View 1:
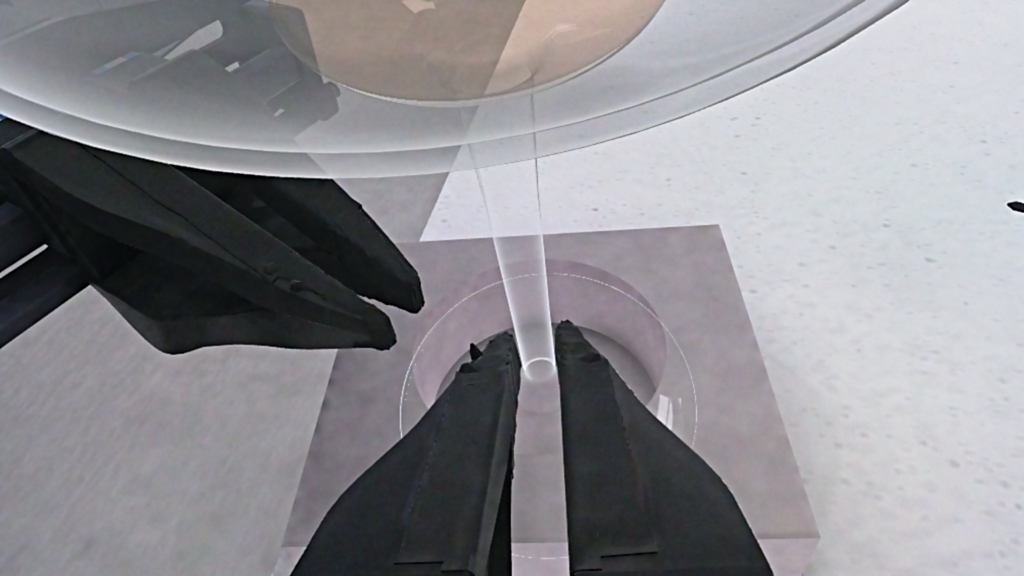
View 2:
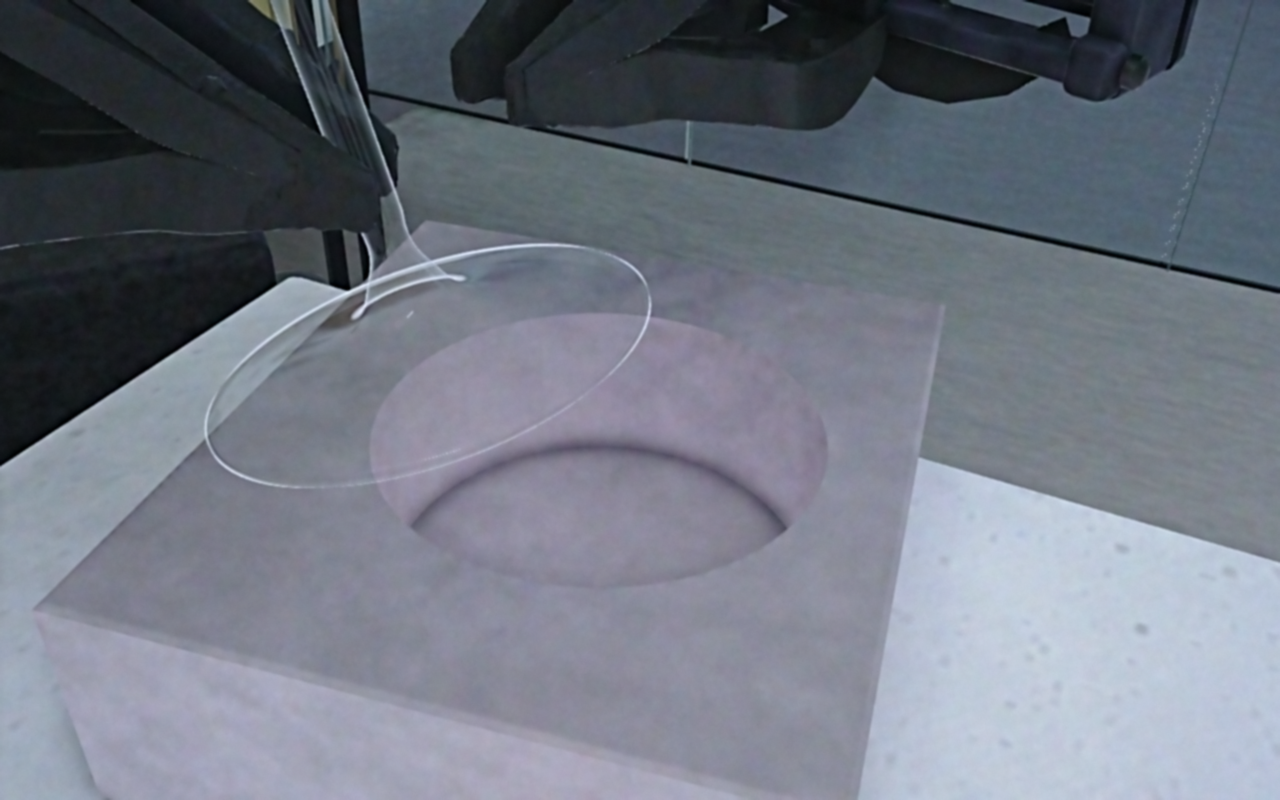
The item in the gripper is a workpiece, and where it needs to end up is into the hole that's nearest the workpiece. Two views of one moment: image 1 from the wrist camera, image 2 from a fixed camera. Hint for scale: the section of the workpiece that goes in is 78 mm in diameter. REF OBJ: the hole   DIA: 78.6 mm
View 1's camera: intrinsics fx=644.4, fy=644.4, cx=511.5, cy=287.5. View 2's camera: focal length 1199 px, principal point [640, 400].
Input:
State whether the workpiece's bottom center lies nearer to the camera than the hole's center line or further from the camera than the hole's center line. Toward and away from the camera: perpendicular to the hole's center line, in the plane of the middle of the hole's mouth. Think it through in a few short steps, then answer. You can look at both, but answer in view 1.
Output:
View 1: bottom at [545, 402], hole at [537, 343]
View 2: bottom at [431, 357], hole at [600, 429]
Let g be the gap along the axis, d the offset away from view 1's camera, and s the offset to the right in view 1
s ≈ 0.5 mm
In view 1 it looks -15.8 mm out along the axis: 0.66 g + 0.76 d = -15.8
In view 2 it looks 12.1 mm out along the axis: 0.81 g - 0.14 d - 0.57 s = 12.1
Solving: g = 10.2 mm, d = -29.6 mm
Answer: nearer
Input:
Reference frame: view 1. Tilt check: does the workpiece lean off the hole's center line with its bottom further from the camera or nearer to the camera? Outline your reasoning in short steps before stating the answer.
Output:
If it were straight, the workpiece would be seen about 36° from end-on
It's seen about 20° from end-on
Its tail end leans 36 - 20 = 16° nearer to the camera, so its bottom points further from the camera
Answer: further
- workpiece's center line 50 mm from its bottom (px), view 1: [533, 316]
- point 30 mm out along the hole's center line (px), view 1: [529, 273]
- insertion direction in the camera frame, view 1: [0.10, 0.71, 0.69]
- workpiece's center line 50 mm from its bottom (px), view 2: [325, 76]
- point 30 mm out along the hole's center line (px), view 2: [601, 277]
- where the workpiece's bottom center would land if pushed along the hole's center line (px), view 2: [436, 406]
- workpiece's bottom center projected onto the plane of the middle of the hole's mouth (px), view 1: [547, 424]
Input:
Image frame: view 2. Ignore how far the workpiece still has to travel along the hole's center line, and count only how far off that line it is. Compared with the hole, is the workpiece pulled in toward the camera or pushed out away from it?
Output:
Pushed out
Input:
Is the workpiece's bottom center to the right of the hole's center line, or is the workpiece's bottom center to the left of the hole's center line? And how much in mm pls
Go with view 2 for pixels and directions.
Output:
left, 28.5 mm
